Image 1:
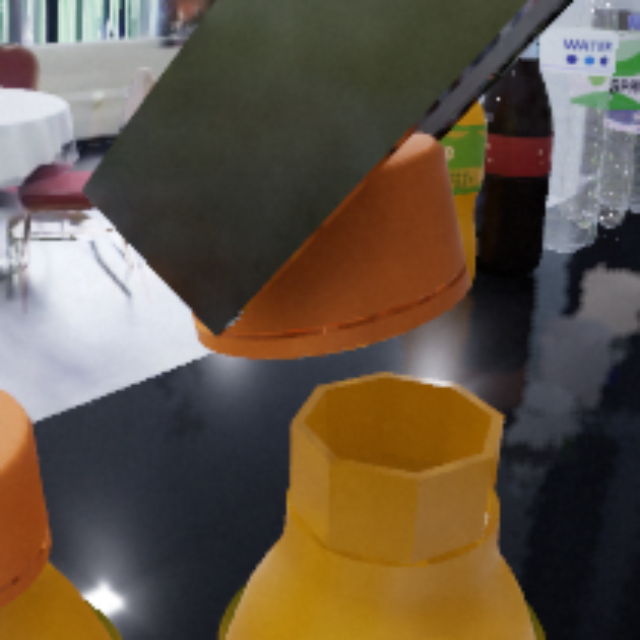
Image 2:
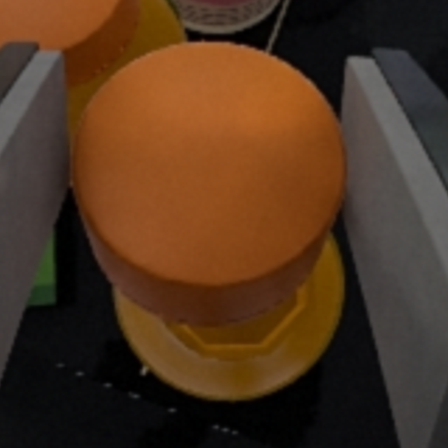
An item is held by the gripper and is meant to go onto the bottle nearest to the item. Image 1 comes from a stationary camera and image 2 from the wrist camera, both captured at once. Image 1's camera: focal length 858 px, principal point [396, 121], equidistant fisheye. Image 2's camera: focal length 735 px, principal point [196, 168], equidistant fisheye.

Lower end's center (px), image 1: [333, 308]
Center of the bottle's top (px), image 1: [399, 420]
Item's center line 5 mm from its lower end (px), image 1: [324, 268]
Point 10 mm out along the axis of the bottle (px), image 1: [404, 349]
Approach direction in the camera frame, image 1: [-0.06, 0.98, 0.18]
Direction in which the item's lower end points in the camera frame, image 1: [0.18, 0.98, 0.09]
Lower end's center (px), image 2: [207, 211]
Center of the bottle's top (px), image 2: [234, 276]
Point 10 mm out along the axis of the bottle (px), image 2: [236, 272]
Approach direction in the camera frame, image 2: [0.02, 0.19, 0.98]
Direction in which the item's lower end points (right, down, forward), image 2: [0.00, 0.44, 0.90]
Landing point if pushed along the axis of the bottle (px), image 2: [208, 224]
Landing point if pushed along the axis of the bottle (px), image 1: [328, 423]
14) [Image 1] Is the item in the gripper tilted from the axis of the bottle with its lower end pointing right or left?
Right
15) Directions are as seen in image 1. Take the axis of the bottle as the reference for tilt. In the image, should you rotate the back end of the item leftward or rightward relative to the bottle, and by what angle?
Rightward, 13.8°
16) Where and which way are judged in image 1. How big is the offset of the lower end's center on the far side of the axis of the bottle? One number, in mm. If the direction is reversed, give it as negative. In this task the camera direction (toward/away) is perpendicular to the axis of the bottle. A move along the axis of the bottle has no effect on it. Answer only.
-2
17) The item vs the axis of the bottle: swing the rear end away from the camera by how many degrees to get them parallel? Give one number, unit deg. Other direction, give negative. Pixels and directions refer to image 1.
-4.9
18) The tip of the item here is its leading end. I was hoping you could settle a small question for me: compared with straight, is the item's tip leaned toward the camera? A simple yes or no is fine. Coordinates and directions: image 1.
Yes
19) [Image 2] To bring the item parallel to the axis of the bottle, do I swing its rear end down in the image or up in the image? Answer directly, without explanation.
Down
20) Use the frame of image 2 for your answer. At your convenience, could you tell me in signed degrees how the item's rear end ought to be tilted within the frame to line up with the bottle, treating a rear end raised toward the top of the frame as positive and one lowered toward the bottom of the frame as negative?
-14.6°
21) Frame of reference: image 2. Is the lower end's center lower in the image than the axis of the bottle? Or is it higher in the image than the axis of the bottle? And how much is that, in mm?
Higher, 8 mm
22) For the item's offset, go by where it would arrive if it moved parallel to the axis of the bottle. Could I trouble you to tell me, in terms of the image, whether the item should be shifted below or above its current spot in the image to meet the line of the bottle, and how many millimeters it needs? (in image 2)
Below, 8 mm
